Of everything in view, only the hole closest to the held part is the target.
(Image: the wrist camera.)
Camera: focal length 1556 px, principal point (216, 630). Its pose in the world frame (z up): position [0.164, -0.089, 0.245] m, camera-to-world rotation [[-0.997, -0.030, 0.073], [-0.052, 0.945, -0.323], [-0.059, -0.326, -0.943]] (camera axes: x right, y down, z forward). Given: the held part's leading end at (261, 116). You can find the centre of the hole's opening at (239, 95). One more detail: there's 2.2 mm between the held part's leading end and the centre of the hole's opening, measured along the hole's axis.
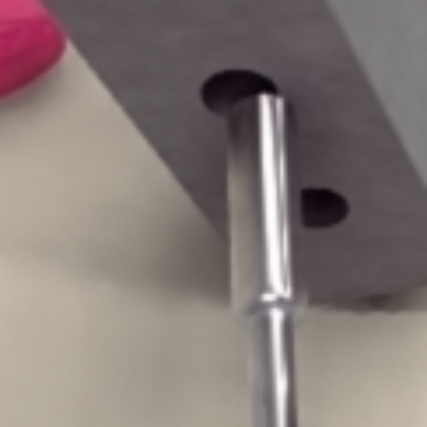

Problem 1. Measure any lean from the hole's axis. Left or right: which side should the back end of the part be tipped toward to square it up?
Left
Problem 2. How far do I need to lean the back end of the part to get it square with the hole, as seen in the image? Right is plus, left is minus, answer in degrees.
-5°
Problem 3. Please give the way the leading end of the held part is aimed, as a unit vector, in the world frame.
[0.08, -1.00, 0.00]
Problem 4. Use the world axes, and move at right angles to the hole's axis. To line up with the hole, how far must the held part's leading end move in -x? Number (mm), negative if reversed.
-3.2
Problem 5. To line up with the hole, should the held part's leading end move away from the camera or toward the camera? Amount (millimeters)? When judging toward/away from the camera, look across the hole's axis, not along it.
Toward, 1.5 mm
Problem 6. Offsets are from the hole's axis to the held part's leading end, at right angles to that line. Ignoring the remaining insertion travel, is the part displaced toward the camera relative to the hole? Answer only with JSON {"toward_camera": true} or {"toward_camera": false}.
{"toward_camera": false}
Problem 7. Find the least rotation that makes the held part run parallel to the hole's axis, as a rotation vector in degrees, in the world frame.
[0, 0, -5]
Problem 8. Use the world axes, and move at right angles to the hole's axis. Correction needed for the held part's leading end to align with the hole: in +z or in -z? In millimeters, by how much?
+z, 1.8 mm
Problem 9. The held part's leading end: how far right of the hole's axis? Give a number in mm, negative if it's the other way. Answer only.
3.3
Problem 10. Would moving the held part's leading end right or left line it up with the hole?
Left
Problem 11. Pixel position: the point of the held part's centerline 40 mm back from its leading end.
(272, 363)
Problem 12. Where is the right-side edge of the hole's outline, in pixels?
(279, 97)
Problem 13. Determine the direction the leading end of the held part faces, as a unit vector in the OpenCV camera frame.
[-0.03, -0.94, 0.33]
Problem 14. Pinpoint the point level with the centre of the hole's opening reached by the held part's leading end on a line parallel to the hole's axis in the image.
(262, 103)
